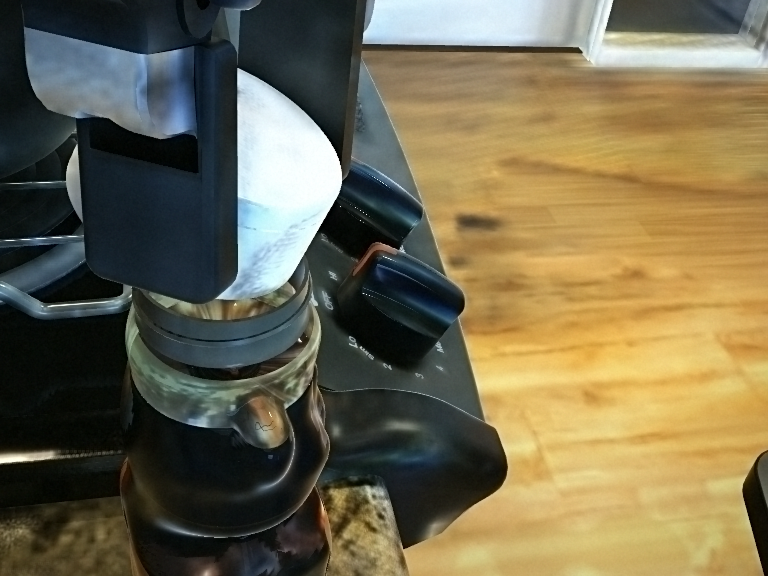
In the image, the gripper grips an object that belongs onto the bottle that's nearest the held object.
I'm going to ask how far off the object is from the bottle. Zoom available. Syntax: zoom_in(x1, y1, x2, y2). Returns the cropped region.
zoom_in(0, 50, 460, 510)
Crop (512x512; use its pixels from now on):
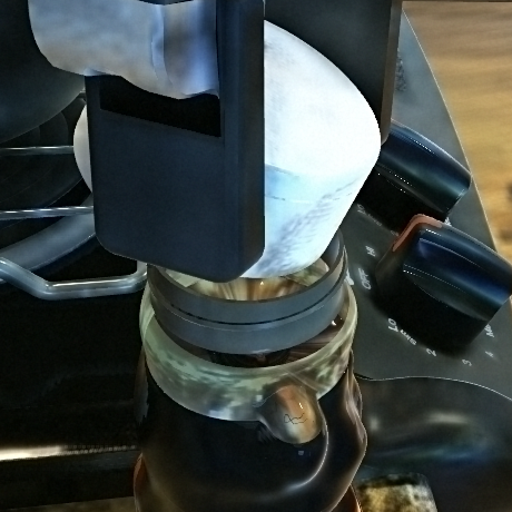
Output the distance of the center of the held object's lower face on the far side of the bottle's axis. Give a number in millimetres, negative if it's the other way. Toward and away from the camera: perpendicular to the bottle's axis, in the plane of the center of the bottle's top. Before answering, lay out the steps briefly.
Leading end at (209, 180), bottle at (248, 241)
Gap along the axis ≈ 19.2 mm
Pushed straight on, it lands at (213, 277)
Its miss has a component of 35.3 px to the near side
Scale that way ≈ 3.68 px/mm
Offset = 35.3 / 3.68 = 9.6 mm
So: -9.6
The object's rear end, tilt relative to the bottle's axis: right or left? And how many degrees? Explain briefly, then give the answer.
Leading end at (209, 180)
10 mm back along its center line: (235, 130)
If it were straight, that would be at (207, 122)
The difference has a component of 28.0 px right
At about 6.99 px/mm, that's 28.0 / 6.99 = 4.0 mm
Its rear end leans asin(4.0 / 10) = 24° that way, so its leading end points left
So: right, 24 degrees
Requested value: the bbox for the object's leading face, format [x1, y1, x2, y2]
[72, 92, 330, 279]
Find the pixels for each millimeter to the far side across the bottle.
3.5
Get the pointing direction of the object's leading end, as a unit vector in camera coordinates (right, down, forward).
[-0.50, 0.68, 0.54]
